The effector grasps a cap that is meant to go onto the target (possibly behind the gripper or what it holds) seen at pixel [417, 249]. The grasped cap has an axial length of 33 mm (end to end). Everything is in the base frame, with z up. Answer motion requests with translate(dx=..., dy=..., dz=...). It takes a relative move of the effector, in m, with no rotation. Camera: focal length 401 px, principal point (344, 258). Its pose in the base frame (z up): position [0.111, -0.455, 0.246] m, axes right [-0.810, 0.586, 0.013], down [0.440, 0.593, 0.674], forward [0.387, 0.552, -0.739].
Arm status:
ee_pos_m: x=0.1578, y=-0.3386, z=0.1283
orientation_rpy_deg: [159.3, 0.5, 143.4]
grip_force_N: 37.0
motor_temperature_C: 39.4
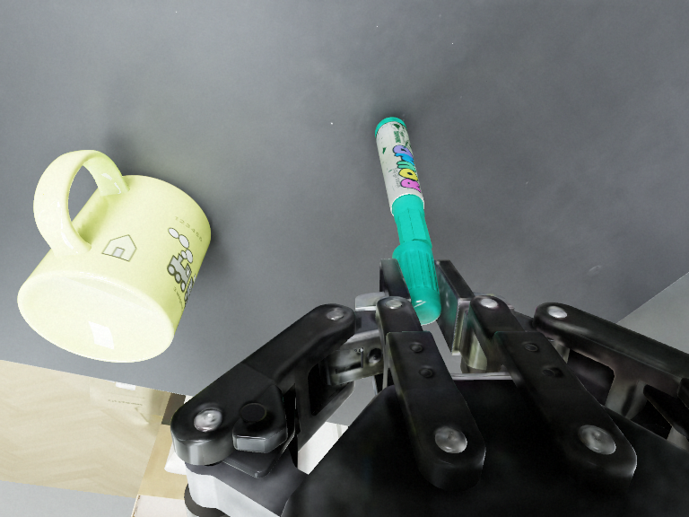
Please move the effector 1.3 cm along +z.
translate(dx=0.0000, dy=0.0000, dz=0.0130)
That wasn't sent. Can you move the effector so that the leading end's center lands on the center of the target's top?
translate(dx=-0.0030, dy=-0.0004, dz=-0.0012)
